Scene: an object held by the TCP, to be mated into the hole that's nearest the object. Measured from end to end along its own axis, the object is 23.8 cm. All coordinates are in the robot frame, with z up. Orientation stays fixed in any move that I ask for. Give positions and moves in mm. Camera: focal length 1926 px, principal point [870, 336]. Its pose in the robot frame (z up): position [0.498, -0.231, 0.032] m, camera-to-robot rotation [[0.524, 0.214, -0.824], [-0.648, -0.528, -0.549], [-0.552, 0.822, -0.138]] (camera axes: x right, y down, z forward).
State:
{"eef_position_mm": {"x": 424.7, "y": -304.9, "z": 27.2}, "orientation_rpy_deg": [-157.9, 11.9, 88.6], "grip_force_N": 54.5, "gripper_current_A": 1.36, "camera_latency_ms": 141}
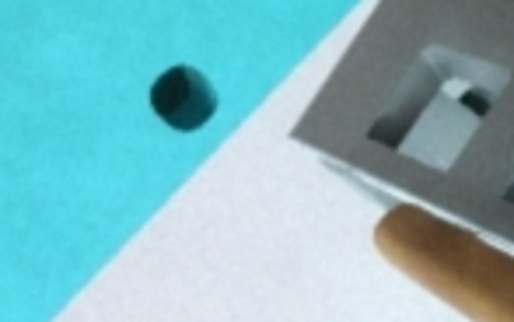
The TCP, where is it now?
{"x": 424.7, "y": -304.9, "z": 27.2}
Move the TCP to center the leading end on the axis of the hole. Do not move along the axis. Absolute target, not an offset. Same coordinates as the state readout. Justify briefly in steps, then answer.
Now at {"x": 424.7, "y": -304.9, "z": 27.2}
Move by {"x": 0.0, "y": -4.1, "z": -3.5}
x: 424.7 + 0.0 = 424.7
y: -304.9 - 4.1 = -309.0
z: 27.2 - 3.5 = 23.7
Final answer: {"x": 424.7, "y": -309.0, "z": 23.7}
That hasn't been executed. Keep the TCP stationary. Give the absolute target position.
{"x": 424.7, "y": -304.9, "z": 27.2}
